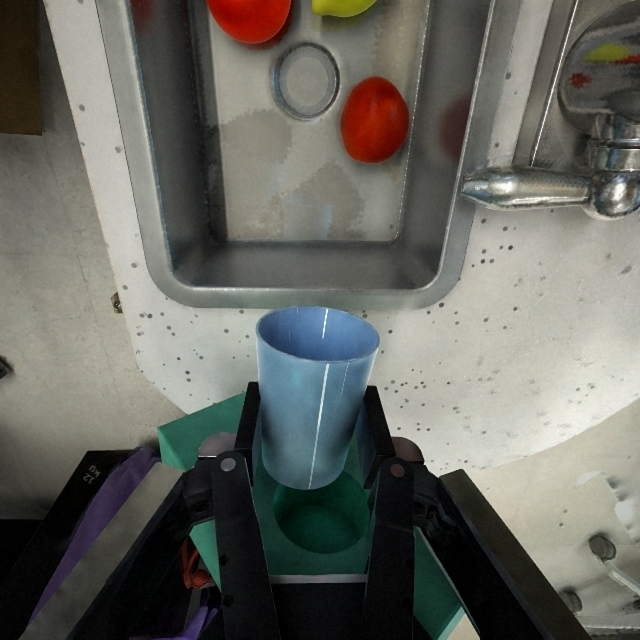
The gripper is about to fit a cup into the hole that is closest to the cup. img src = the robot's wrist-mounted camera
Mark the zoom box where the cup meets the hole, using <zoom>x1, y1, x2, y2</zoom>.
<zoom>120, 280, 460, 620</zoom>
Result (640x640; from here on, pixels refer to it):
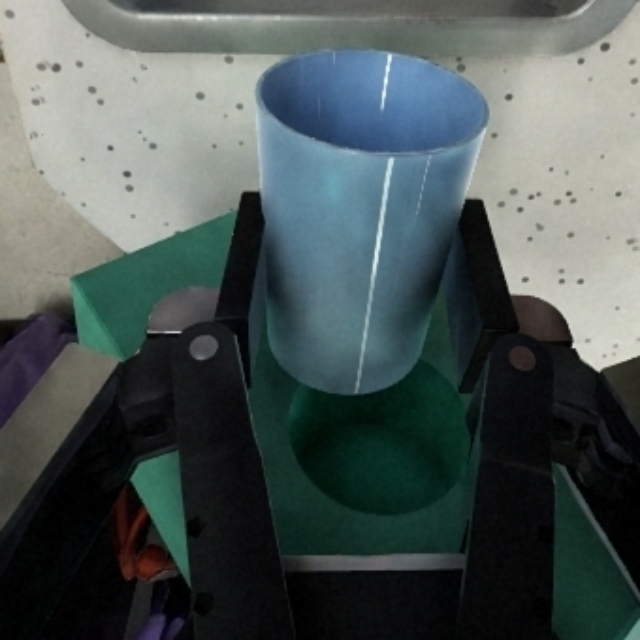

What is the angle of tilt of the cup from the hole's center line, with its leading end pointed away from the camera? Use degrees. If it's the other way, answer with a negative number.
-3.7

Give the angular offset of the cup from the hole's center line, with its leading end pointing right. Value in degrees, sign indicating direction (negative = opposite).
0.6

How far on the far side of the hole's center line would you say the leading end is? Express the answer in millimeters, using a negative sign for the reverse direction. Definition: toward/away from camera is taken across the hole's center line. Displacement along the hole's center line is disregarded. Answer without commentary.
12.5

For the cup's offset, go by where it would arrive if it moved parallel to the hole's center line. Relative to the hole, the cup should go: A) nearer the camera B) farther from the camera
A

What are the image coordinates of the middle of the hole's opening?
[380, 421]

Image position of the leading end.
[345, 333]

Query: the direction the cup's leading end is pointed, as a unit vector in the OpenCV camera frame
[-0.11, 0.90, 0.41]

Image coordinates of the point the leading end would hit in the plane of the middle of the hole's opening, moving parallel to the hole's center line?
[340, 369]

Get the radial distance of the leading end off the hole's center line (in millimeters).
17.0 mm
